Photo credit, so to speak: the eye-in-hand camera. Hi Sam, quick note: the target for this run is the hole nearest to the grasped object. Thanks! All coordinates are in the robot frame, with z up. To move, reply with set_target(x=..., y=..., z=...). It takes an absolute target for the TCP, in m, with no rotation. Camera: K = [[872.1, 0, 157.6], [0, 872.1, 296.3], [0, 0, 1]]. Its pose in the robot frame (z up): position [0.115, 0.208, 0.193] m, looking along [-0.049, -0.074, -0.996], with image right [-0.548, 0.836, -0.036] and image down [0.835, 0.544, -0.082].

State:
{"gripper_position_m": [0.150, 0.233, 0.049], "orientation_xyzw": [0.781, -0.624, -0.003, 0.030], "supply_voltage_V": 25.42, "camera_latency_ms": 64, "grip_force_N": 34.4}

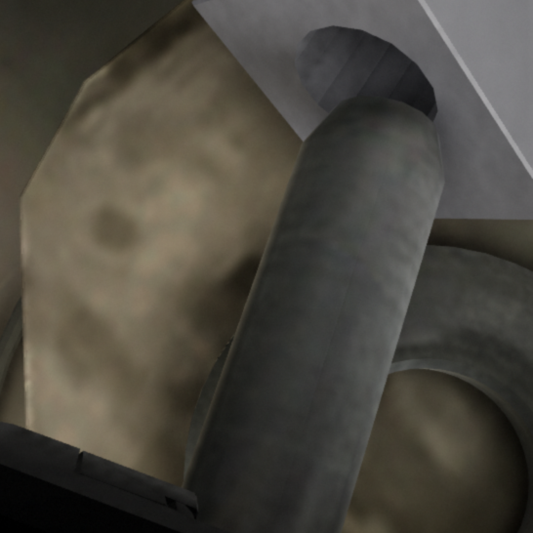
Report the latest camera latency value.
64 ms
